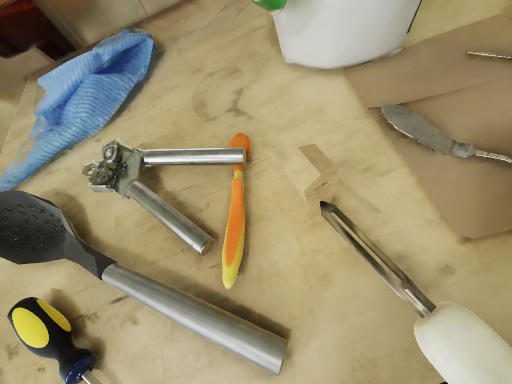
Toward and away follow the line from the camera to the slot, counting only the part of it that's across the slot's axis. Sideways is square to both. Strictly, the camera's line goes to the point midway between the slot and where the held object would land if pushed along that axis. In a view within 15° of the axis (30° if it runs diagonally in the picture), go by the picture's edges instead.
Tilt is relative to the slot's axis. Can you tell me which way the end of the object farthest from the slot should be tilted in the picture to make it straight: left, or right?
Left
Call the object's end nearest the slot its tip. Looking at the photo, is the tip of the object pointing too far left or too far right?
It's pointing too far left.
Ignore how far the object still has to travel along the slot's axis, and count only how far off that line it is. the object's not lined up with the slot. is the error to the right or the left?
to the left
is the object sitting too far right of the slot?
no
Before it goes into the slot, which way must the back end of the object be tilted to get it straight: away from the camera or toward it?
The back end must be tilted 5° toward the camera.
